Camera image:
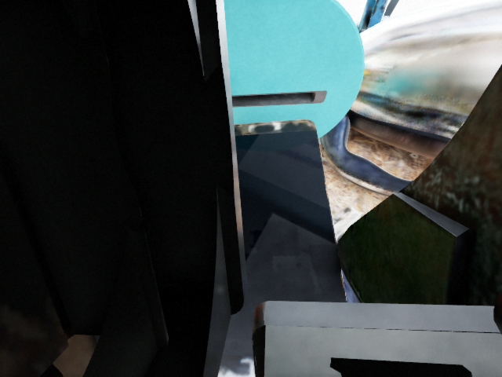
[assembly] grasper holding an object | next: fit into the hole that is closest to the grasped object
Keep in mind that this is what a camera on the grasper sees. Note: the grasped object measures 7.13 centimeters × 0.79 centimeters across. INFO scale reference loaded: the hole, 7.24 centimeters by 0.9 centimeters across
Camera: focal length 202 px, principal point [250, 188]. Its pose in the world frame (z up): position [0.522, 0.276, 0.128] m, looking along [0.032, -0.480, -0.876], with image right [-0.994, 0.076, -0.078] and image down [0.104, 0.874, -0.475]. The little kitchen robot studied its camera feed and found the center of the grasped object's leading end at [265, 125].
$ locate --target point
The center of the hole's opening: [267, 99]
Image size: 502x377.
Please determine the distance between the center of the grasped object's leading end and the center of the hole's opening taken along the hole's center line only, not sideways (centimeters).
2.15 cm
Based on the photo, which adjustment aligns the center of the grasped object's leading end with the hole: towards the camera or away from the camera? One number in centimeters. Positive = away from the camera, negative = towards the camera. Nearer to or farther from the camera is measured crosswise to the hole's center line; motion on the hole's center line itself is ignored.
-0.52
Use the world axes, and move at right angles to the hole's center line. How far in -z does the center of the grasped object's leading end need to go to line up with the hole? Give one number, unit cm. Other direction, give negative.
-0.52
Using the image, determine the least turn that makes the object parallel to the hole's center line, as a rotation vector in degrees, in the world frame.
[1, 0, -1]
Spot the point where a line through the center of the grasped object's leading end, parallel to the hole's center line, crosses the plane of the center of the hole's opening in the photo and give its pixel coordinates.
[265, 105]
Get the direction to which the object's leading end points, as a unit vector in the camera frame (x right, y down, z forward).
[0.01, -0.89, 0.45]
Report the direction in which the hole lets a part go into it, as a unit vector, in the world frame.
[-0.10, -0.99, 0.00]
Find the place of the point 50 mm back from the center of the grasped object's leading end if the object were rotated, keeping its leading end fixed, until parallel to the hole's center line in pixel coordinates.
[266, 183]
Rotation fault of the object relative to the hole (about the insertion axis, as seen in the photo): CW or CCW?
CCW
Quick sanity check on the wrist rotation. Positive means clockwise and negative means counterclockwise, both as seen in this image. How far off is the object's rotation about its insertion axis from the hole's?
-2°
